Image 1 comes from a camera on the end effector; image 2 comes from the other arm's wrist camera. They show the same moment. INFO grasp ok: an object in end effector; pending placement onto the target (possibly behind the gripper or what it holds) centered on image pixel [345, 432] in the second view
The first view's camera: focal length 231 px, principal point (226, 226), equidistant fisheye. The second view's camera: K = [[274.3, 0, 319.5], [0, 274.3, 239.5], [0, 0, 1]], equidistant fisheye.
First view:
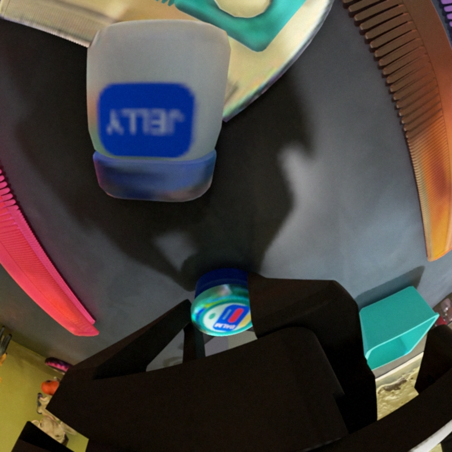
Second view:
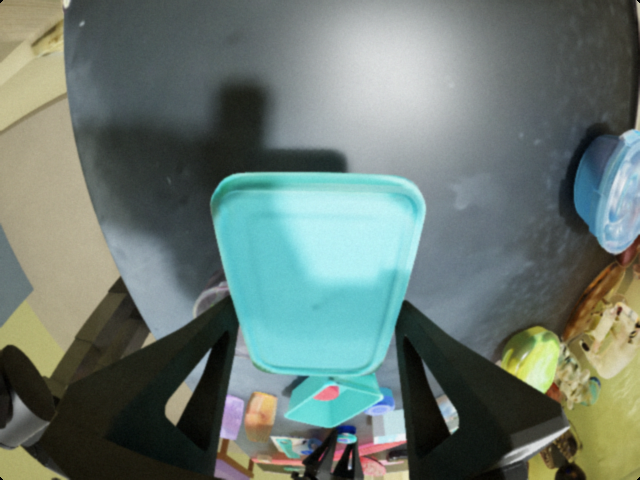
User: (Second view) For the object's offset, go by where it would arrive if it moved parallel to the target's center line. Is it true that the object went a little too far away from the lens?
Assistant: Yes
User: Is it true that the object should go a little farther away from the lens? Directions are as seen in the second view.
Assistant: No
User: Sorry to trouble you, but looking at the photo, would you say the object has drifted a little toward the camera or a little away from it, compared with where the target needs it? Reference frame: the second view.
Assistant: away
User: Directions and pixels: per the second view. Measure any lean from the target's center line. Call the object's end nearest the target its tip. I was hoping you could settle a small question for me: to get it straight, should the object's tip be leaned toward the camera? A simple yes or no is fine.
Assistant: Yes
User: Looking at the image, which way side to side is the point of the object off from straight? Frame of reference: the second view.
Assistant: Right
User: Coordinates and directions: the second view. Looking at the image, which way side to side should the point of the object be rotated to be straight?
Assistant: Left
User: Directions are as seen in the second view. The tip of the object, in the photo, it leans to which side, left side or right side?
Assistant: right
